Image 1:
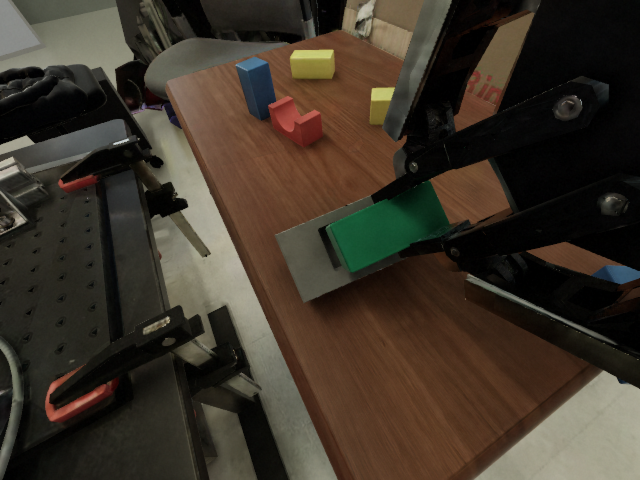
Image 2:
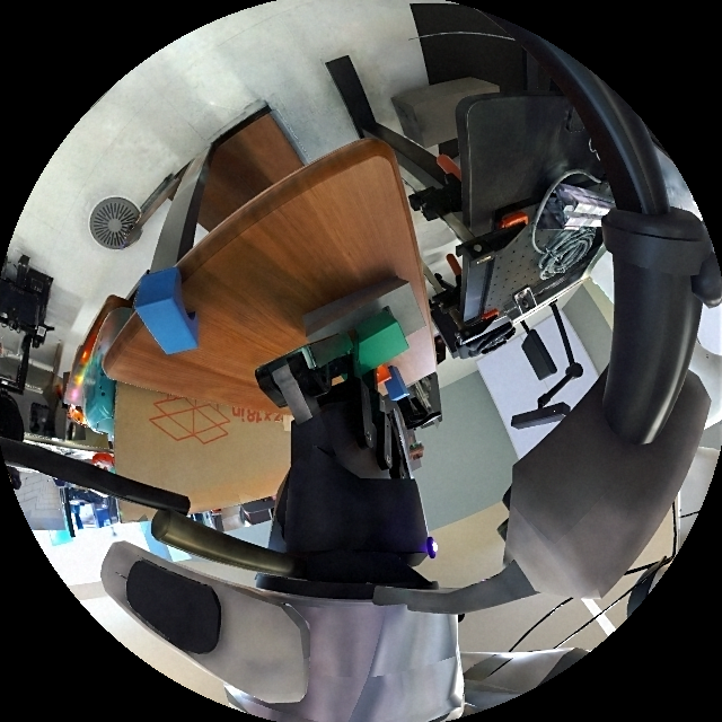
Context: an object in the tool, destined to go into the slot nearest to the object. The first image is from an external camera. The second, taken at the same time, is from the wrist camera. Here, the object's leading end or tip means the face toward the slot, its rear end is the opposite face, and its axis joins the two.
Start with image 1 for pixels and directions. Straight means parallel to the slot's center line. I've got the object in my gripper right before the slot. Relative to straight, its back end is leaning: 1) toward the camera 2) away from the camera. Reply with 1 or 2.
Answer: 1

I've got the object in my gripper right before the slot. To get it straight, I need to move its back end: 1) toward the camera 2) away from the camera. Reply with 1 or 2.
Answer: 2

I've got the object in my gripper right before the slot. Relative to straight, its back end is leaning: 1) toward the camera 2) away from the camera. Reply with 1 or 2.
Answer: 1

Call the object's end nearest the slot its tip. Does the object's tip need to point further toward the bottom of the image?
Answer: No

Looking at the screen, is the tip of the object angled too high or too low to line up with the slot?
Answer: Too low

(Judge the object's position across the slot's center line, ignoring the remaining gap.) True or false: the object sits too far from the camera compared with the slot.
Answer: True

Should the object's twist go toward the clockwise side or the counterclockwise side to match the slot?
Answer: clockwise

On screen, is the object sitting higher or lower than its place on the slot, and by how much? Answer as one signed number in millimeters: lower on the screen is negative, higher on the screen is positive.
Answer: +2 mm
